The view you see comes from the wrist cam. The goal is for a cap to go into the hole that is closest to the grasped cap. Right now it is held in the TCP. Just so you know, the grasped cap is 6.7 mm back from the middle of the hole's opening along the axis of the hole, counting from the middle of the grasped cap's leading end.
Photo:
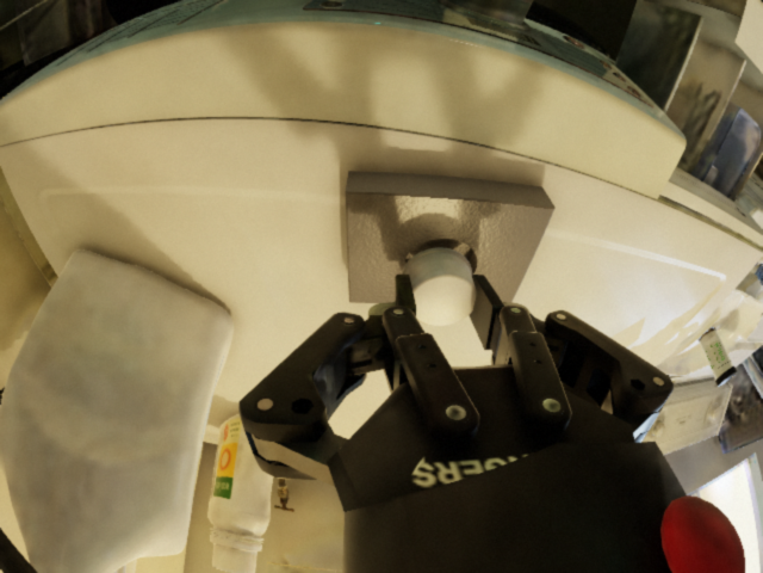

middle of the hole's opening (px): [440, 266]
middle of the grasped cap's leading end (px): [436, 277]
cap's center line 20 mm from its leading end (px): [442, 302]
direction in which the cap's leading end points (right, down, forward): [0.00, -0.63, 0.78]
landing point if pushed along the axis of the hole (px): [435, 268]

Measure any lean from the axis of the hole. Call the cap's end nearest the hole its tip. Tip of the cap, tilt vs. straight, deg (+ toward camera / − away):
-9.3°

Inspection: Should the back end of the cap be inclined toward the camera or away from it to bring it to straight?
The back end should be inclined 9.3° away from the camera.
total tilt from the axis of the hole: 9.6 deg
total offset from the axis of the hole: 2.9 mm
